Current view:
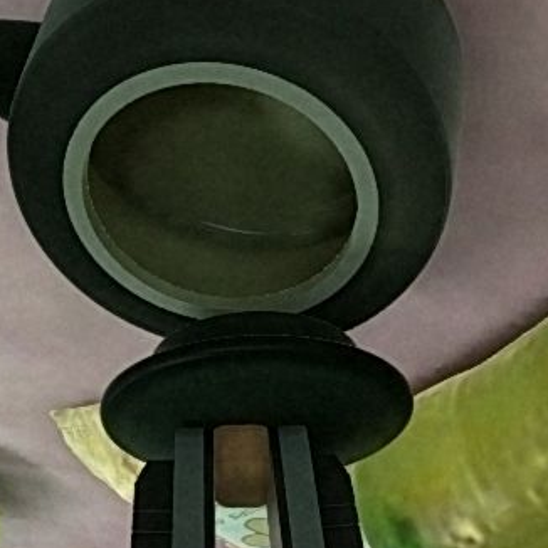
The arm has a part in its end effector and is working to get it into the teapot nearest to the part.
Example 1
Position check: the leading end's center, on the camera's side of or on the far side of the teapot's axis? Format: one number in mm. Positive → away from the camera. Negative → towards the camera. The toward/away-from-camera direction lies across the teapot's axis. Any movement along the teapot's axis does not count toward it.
31.5
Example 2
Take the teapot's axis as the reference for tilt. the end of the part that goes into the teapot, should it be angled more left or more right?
right
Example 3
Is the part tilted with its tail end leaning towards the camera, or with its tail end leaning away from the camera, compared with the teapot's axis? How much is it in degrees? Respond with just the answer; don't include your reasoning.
11 degrees away
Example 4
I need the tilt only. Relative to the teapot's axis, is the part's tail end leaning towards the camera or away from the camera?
away
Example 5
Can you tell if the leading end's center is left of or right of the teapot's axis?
right
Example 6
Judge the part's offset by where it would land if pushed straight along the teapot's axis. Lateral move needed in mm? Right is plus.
-13.2 mm
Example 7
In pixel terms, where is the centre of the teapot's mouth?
(216, 208)
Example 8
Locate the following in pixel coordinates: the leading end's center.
(255, 367)
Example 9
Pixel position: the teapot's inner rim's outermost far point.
(200, 307)
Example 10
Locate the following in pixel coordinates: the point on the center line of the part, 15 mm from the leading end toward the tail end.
(257, 435)
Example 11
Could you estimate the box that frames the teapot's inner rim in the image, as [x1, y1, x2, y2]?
[81, 83, 357, 309]
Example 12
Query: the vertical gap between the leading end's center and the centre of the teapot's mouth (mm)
7.4
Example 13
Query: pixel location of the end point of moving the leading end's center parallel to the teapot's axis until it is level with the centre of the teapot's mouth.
(259, 340)
